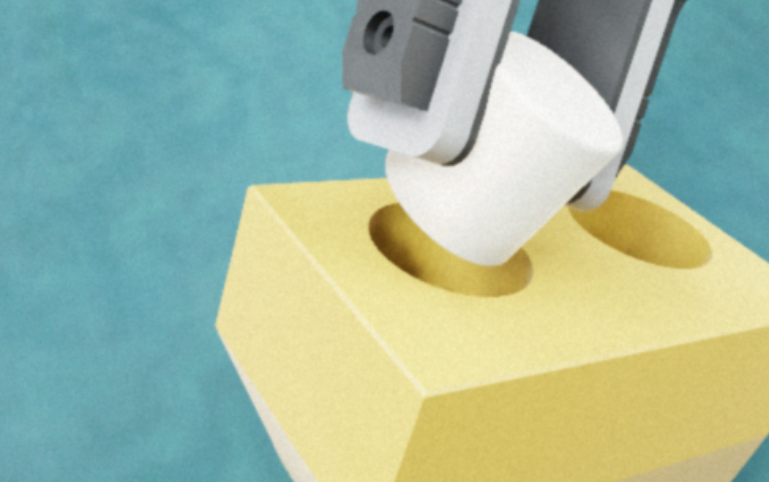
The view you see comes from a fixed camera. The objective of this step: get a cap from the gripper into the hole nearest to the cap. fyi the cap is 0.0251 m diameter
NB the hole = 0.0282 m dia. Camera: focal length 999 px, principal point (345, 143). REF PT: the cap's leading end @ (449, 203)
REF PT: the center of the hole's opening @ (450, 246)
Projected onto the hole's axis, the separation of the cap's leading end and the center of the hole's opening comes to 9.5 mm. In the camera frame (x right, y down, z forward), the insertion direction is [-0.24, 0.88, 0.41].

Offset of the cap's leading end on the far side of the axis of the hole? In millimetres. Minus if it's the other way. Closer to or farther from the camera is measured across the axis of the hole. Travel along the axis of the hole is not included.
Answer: -4.5
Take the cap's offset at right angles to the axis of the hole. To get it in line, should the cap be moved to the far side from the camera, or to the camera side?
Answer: To the far side from the camera, 4.5 mm.
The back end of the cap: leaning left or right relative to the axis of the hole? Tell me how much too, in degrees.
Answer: 22 degrees right
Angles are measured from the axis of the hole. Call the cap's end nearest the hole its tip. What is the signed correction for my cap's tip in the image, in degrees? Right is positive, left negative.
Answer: 22°
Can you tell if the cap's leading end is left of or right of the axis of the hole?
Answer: left
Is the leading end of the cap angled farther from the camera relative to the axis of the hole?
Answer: yes
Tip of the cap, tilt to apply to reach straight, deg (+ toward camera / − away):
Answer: 3°
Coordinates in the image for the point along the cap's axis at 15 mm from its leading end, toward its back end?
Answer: (510, 138)
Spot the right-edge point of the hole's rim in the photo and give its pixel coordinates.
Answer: (533, 274)
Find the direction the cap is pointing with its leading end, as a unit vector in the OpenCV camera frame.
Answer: [-0.56, 0.68, 0.47]
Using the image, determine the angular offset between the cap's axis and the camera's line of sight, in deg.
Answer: 63
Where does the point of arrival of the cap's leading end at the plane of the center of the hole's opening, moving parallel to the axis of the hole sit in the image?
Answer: (432, 253)
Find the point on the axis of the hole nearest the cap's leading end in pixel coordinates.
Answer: (467, 196)
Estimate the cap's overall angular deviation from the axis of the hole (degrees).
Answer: 22
